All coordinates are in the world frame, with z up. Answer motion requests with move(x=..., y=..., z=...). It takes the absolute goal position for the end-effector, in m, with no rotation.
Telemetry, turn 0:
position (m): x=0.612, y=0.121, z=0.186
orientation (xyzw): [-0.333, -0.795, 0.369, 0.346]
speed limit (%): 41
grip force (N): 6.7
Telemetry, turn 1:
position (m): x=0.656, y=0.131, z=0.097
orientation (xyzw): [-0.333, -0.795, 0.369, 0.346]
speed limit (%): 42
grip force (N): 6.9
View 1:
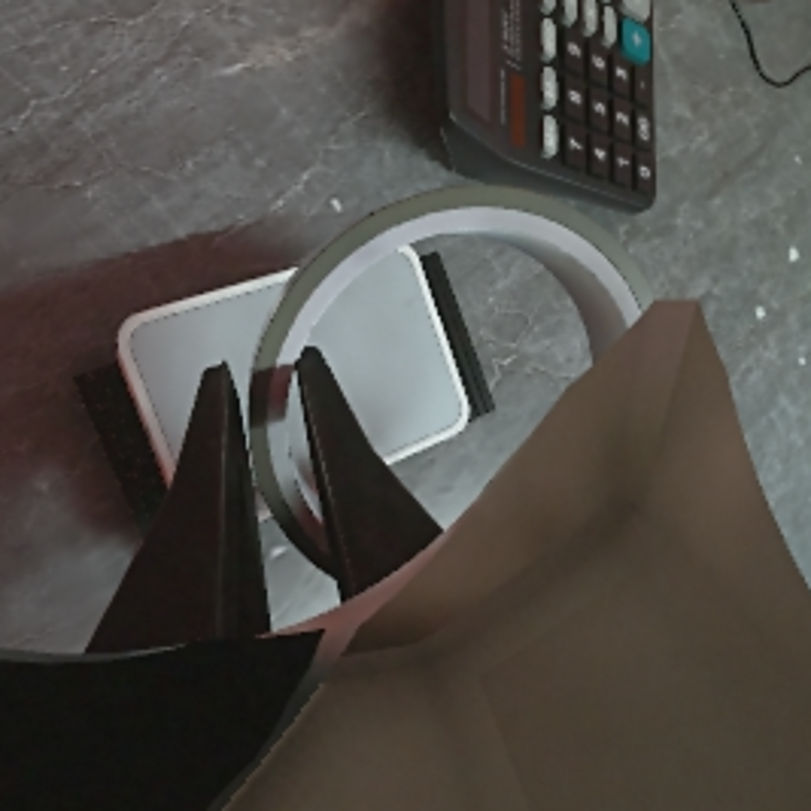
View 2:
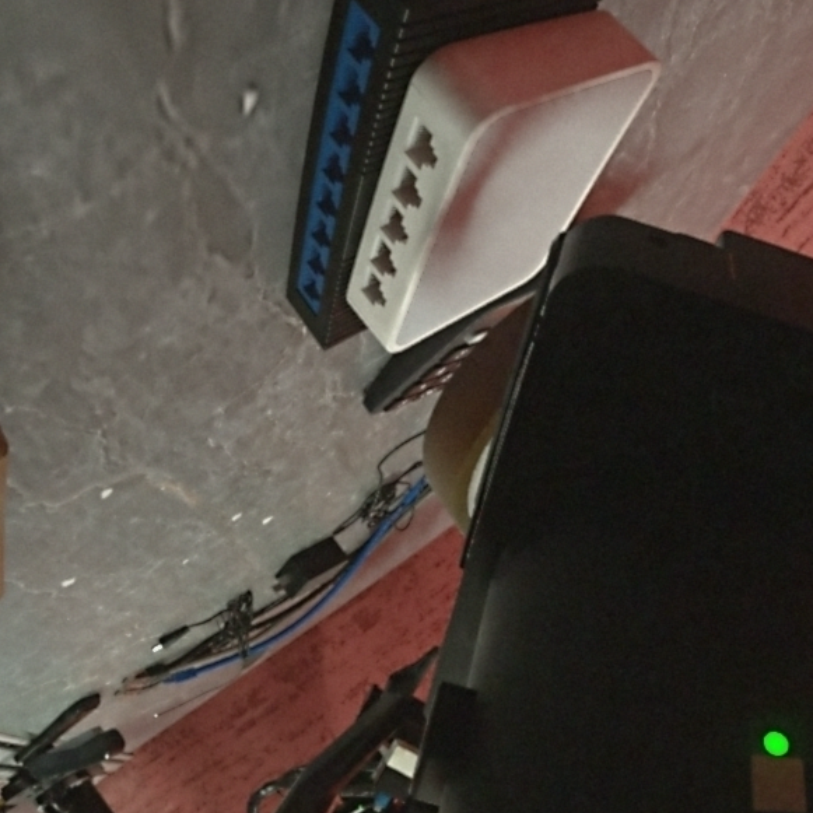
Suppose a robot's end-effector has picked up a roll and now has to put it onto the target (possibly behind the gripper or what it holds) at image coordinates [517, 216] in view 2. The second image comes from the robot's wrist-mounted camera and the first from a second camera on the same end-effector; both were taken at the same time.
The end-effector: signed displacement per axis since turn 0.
x=0.044, y=0.010, z=-0.089

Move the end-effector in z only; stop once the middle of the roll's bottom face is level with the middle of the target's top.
move(x=0.656, y=0.131, z=0.049)

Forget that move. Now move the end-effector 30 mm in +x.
move(x=0.686, y=0.131, z=0.097)
